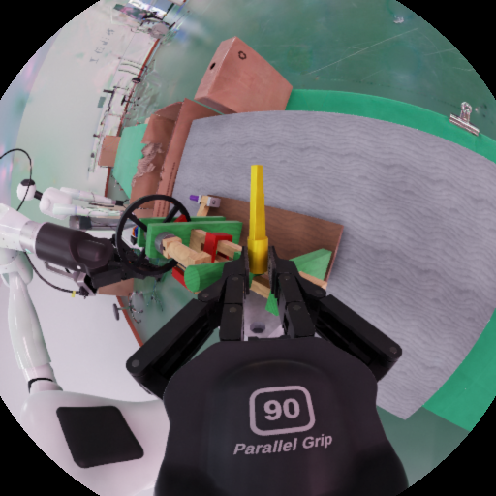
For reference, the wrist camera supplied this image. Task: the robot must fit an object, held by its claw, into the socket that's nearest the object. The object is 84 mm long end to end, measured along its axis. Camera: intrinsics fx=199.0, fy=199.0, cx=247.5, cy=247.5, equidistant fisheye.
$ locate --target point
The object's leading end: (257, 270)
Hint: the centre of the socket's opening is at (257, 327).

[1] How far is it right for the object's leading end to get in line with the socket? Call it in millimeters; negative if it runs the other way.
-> -0.1
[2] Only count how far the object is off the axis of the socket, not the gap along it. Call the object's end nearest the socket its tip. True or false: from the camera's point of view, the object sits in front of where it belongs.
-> True
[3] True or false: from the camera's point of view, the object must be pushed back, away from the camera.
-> True
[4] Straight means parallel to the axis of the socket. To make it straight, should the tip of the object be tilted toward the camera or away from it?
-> The tip should be tilted 11.1° away from the camera.
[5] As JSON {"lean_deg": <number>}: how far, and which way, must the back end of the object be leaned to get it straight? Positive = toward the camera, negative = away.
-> {"lean_deg": 11.1}
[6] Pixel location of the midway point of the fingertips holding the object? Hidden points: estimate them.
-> (257, 255)
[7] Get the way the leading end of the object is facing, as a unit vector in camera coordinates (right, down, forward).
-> [0.02, 0.95, 0.32]
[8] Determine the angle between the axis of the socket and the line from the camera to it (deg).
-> 37.7
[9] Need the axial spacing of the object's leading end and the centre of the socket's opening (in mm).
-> 81.2
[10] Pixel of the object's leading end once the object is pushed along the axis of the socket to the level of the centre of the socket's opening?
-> (257, 329)
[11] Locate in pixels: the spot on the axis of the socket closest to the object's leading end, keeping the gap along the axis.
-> (257, 267)
